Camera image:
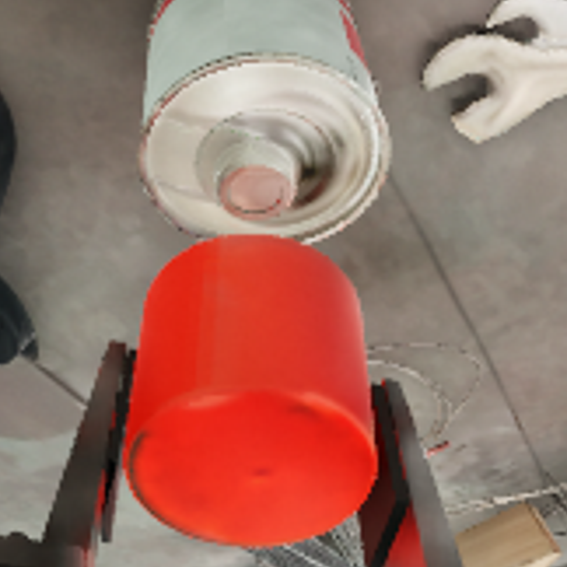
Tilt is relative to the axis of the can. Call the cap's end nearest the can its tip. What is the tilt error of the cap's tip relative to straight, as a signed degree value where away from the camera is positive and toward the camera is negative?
+9°
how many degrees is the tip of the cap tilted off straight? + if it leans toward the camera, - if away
-9°
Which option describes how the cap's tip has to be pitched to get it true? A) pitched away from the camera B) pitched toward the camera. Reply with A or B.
B
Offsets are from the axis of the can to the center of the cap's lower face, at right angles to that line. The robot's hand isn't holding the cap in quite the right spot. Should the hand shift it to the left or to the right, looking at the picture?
It should shift it to the right.
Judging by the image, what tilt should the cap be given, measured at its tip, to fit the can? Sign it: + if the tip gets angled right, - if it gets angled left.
-3°
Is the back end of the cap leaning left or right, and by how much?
Left, 3°
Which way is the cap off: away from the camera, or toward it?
away
